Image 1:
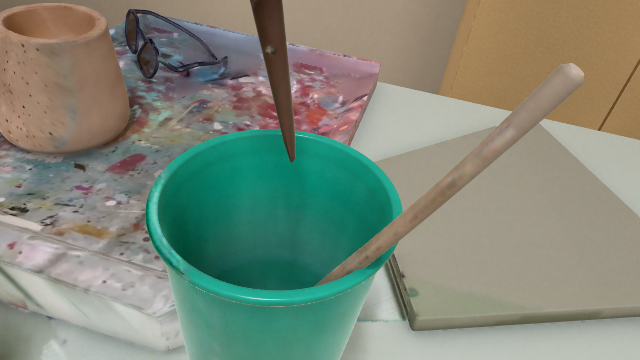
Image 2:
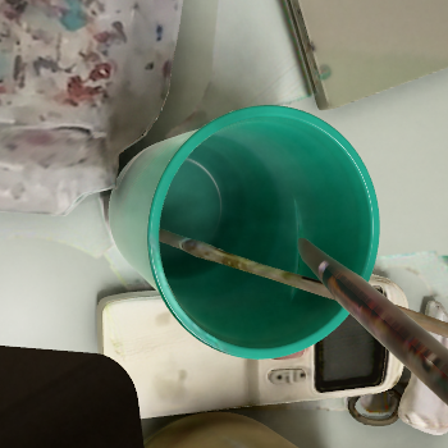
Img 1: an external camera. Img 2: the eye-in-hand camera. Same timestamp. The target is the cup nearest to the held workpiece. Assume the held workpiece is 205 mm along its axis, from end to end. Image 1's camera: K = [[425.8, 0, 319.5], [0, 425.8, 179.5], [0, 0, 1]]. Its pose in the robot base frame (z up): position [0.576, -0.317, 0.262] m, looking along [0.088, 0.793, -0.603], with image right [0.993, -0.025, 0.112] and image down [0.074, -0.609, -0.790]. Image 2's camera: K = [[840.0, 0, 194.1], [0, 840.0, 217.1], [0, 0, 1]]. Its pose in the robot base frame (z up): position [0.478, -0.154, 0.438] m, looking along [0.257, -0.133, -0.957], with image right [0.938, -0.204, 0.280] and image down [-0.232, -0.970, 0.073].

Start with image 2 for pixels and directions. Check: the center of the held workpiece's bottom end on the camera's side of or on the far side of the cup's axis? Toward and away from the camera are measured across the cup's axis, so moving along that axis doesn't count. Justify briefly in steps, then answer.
Image 2: leading end at [299, 245], cup at [268, 233]
Image 1: leading end at [292, 157], cup at [279, 194]
Let g be the gap along the axis, d the offset away from image 2's camera, and s the offset downward in image 2
s ≈ 1.2 mm
In image 2 it looks 10.9 mm out along the axis: 0.37 g + 0.93 d - 0.01 s = 10.9
In image 1 it looks 11.7 mm out along the axis: 0.77 g - 0.29 d - 0.56 s = 11.7
Solving: g = 17.8 mm, d = 4.6 mm
=> Far side

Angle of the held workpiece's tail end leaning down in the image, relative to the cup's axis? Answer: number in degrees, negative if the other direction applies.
7

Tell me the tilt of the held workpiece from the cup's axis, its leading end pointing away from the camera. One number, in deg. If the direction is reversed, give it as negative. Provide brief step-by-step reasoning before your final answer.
Leading end at [299, 245]
50 mm back along its center line: [339, 280]
If it were straight, that would be at [374, 264]
The difference has a component of 27.7 px towards the camera
At about 3.35 px/mm, that's 27.7 / 3.35 = 8.3 mm
Its tail end leans asin(8.3 / 50) = 10° that way, so its leading end points away from the camera
=> 10
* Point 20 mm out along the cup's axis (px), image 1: [282, 145]
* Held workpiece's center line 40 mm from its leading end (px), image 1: [271, 31]
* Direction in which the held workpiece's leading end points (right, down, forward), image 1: [0.09, 0.76, 0.64]
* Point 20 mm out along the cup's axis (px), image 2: [291, 239]
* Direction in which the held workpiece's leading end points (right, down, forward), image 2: [-0.09, -0.16, 0.98]
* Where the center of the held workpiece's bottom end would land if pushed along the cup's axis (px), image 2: [279, 240]
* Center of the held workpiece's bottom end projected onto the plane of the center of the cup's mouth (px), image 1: [288, 200]

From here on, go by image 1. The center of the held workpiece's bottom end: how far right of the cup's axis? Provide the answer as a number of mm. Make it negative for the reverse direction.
3.5

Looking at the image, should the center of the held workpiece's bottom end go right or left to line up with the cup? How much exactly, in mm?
Left, 3.5 mm
